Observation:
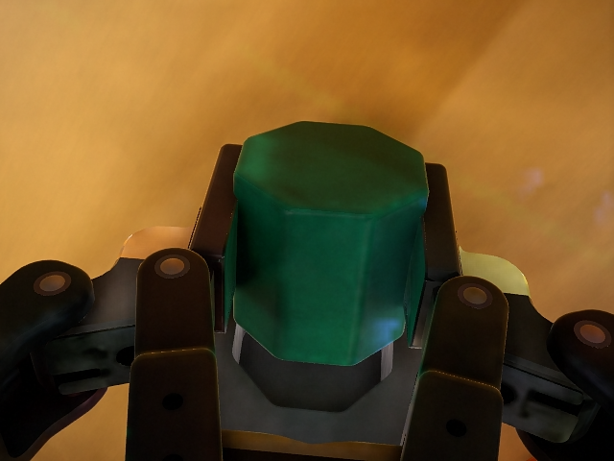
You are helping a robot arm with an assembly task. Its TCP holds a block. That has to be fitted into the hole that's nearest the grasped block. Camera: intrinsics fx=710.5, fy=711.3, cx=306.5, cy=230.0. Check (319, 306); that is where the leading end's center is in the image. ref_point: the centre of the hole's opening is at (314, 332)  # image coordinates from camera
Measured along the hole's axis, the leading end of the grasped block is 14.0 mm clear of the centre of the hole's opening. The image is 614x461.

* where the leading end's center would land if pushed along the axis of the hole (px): (316, 332)
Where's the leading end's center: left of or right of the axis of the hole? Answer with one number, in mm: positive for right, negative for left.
0.3
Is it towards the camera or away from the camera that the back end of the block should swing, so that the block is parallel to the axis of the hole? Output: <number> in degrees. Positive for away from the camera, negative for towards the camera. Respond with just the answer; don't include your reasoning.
-23
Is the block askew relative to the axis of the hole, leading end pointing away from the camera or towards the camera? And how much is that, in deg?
towards, 23 degrees
